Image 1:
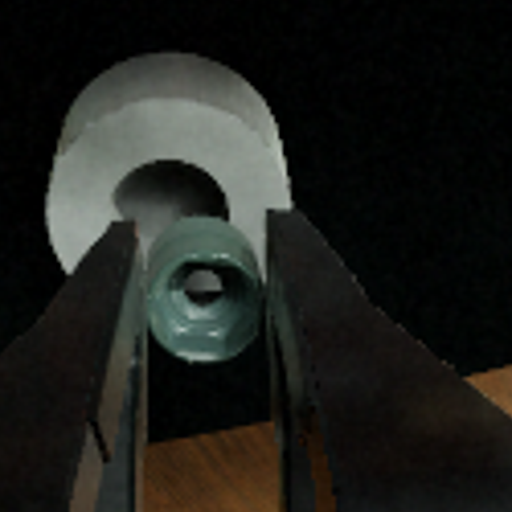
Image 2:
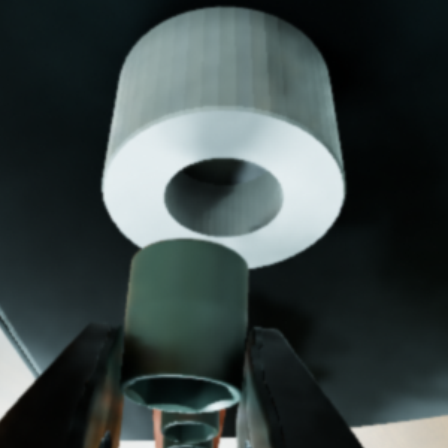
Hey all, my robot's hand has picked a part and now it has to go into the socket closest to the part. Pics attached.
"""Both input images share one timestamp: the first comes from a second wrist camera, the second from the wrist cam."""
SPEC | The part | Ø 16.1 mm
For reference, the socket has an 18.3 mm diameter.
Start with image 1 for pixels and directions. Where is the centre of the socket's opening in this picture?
[168, 216]
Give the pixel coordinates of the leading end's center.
[201, 269]
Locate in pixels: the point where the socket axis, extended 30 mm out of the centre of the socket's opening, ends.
[167, 303]
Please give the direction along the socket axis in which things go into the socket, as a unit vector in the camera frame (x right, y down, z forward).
[-0.04, -0.20, 0.98]
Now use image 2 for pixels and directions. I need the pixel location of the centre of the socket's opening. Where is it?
[223, 199]
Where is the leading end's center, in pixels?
[190, 264]
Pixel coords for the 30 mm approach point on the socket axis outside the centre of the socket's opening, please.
[220, 372]
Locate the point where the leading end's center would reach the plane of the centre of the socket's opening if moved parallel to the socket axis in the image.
[194, 188]
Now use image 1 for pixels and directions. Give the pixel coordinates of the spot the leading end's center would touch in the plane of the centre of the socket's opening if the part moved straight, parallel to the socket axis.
[199, 229]
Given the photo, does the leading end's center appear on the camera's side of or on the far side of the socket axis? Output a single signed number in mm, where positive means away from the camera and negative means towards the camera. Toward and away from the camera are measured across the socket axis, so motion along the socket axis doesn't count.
2.3
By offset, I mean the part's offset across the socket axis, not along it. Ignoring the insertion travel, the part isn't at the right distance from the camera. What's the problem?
It's too far from the camera.
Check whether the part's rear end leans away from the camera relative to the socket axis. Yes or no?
no
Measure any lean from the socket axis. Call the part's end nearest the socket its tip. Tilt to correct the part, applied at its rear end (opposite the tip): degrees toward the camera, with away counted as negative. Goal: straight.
-9°
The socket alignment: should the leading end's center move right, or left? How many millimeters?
4.7 mm left
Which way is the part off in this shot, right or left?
It's off to the right.
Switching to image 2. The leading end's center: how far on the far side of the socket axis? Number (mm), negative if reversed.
-2.5
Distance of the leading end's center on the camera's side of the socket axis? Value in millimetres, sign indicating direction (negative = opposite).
2.5
